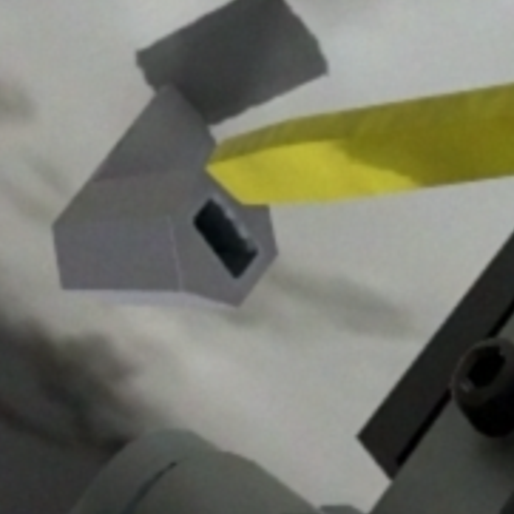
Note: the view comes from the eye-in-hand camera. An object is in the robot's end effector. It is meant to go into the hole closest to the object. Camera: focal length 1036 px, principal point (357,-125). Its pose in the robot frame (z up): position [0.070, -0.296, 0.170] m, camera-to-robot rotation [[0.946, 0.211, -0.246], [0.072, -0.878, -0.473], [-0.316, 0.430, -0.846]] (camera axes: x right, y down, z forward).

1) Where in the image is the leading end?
(230,172)
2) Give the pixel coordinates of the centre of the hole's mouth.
(226,236)
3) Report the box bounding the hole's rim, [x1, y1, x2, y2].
[190, 190, 260, 282]
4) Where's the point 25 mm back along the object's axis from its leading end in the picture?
(331,157)
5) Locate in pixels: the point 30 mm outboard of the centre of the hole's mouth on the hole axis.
(339,230)
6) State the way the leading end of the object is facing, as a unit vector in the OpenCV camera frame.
[-0.67, 0.28, 0.69]
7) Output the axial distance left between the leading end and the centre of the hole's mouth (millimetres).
17
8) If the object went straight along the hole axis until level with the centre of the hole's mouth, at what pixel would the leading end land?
(172,179)
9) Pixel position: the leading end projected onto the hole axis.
(285,233)
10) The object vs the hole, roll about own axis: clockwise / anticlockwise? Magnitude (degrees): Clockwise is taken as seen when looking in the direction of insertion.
9° anticlockwise
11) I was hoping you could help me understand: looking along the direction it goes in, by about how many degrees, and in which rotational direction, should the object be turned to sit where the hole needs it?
9° clockwise
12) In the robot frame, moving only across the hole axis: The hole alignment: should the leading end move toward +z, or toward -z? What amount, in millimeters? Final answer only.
1 mm -z
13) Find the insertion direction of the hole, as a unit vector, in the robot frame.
[-0.75, -0.61, -0.25]
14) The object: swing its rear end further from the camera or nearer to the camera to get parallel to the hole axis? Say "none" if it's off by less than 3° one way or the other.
none
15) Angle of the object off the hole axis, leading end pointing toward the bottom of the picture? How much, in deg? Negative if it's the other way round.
1
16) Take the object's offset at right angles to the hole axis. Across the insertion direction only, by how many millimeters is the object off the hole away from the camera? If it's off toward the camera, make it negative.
-11 mm
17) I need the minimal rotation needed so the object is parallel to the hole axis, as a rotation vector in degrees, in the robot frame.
[0, 0, -1]
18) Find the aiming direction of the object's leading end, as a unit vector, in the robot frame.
[-0.74, -0.62, -0.25]
